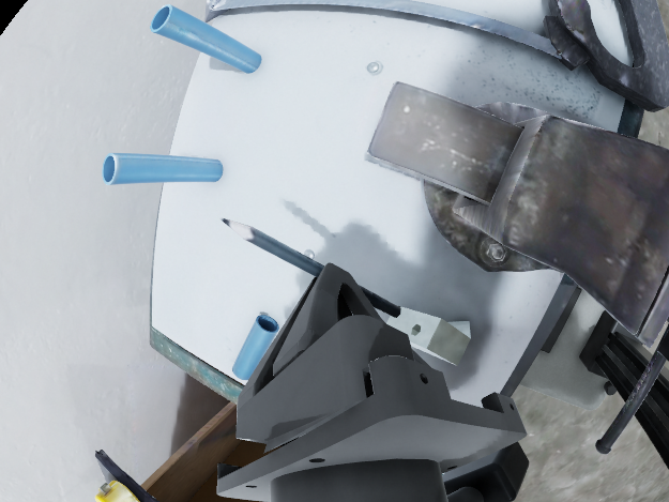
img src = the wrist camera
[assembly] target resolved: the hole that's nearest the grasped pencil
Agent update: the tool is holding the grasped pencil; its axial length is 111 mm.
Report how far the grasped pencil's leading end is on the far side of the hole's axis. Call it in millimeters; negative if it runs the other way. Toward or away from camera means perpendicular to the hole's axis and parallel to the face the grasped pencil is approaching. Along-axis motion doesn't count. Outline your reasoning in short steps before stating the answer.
Leading end at (397, 312), hole at (416, 329)
Gap along the axis ≈ 20.9 mm
Pushed straight in, it lands at (419, 326)
Its miss has a component of 1.3 px to the near side
Scale that way ≈ 1.04 px/mm
Offset = 1.3 / 1.04 = 1.2 mm
Answer: -1.2
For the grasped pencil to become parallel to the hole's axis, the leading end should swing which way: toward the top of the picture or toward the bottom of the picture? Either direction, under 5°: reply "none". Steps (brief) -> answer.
Leading end at (397, 312)
50 mm back along its center line: (328, 276)
If it were straight, that would be at (329, 270)
The difference has a component of 5.0 px toward the bottom of the picture
At about 1.98 px/mm, that's 5.0 / 1.98 = 2.5 mm
Its rear end leans asin(2.5 / 50) = 3° that way, so its leading end points toward the top of the picture
Answer: none
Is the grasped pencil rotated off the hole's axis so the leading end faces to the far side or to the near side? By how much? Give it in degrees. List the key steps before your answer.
If it were straight, the grasped pencil would be seen about 54° from end-on
It's seen about 50° from end-on
Its rear end leans 54 - 50 = 4° to the near side, so its leading end points to the far side
Answer: far side, 4°
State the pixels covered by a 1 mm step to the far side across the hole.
1.0
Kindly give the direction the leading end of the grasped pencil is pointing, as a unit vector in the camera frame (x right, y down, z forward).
[0.71, 0.38, 0.59]
